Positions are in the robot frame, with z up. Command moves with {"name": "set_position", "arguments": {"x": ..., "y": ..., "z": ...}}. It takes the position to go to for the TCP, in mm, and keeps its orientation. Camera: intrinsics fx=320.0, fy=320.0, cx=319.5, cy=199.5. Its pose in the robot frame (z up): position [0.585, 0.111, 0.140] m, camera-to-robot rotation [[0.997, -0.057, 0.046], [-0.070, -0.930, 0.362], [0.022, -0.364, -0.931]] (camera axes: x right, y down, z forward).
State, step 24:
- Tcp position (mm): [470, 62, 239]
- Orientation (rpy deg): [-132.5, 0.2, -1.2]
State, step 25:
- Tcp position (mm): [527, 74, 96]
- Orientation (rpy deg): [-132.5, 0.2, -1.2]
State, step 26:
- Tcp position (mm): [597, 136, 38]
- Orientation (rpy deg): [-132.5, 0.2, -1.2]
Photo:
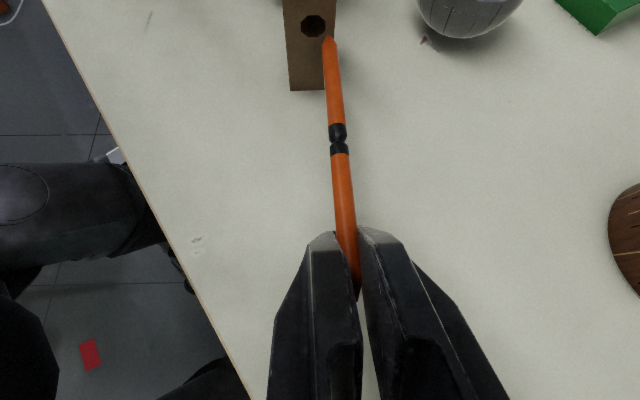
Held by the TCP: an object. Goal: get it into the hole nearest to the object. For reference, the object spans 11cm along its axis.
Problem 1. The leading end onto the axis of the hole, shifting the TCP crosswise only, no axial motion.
{"name": "set_position", "arguments": {"x": 591, "y": 136, "z": 42}}
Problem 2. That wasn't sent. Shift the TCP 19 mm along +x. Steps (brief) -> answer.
Now at [597, 136, 38]
Move by [19, 0, 0]
x: 597 + 19 = 616
y: 136 + 0 = 136
z: 38 + 0 = 38
Answer: {"name": "set_position", "arguments": {"x": 616, "y": 136, "z": 38}}
